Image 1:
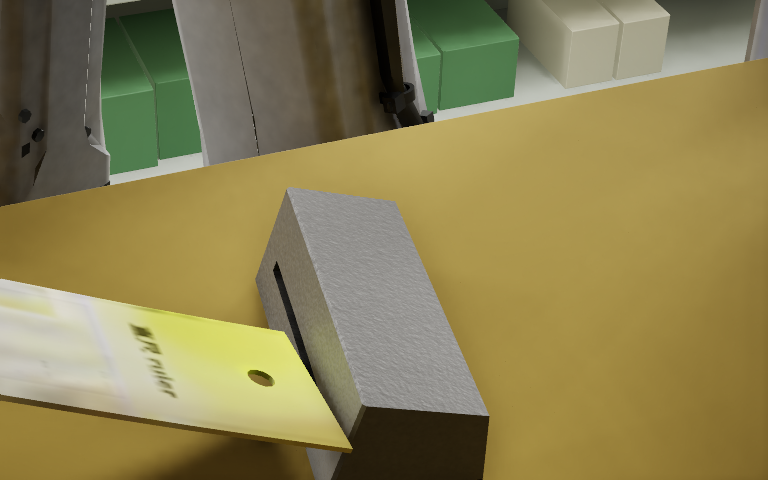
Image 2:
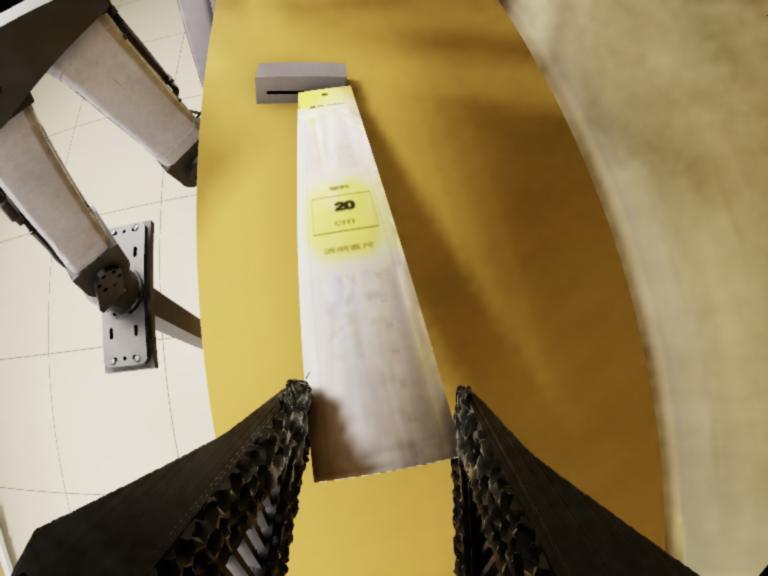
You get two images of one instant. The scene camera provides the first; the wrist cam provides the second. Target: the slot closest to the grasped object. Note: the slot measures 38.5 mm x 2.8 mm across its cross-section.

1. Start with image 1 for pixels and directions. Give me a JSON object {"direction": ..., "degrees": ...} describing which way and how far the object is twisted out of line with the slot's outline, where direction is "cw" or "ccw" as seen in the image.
{"direction": "ccw", "degrees": 9}

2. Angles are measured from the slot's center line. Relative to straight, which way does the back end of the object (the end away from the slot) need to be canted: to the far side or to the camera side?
Far side

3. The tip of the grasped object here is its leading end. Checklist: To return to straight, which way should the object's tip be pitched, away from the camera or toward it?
The tip should be pitched 8° toward the camera.

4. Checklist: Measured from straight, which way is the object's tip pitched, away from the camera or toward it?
The tip is pitched 8° away from the camera.

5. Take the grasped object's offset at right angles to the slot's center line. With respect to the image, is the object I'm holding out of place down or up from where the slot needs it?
down

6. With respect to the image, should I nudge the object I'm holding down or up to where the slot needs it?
up

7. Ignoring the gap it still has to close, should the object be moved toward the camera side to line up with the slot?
No

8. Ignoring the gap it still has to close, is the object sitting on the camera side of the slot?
Yes

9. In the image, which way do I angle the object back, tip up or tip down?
Tip up

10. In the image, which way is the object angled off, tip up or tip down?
Tip down

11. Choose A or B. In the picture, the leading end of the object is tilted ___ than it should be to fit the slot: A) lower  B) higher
A
